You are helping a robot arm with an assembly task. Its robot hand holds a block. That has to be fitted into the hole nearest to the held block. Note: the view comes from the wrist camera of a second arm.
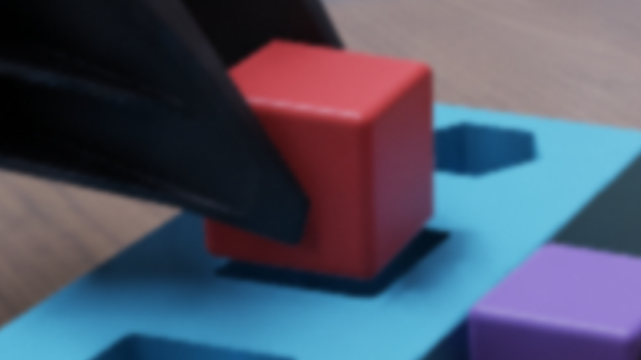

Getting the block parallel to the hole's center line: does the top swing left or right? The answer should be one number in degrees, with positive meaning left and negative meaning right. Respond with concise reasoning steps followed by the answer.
Leading end at x=324, y=237
30 mm back along its center line: x=319, y=121
If it were straight, that would be at x=312, y=120
The difference has a component of 6.8 px right
At about 4.46 px/mm, that's 6.8 / 4.46 = 1.5 mm
Its top leans asin(1.5 / 30) = 3° that way, so its leading end points left
Answer: 3
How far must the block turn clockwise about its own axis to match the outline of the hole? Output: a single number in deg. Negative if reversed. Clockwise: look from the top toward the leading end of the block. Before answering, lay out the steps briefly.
Across its leading end, its midline runs from x=243, y=225 to x=405, y=250
Matched to the hole, that would run from x=246, y=222 to x=402, y=253
So it's rolled about 5° counterclockwise
Answer: 5
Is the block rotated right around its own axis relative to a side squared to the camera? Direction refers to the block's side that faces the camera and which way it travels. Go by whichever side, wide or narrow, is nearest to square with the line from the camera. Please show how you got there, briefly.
Across its leading end, its midline runs from x=243, y=225 to x=405, y=250
Square to the camera, that would run from x=234, y=239 to x=411, y=236
So it's rolled about 25° left
Answer: No
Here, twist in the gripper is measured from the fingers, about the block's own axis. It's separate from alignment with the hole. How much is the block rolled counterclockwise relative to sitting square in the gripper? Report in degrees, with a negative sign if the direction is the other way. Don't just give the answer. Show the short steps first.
Across its leading end, its midline runs from x=243, y=225 to x=405, y=250
Square in the fingers, that would run from x=244, y=224 to x=404, y=251
So it's rolled about 2° counterclockwise
Answer: 2
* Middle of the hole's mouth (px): x=335, y=252
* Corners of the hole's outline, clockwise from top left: x=208, y=275, x=300, y=209, x=455, y=231, x=373, y=300
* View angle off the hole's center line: 66 degrees
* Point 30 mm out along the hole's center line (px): x=324, y=136
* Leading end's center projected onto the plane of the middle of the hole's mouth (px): x=325, y=252
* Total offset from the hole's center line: 2.5 mm
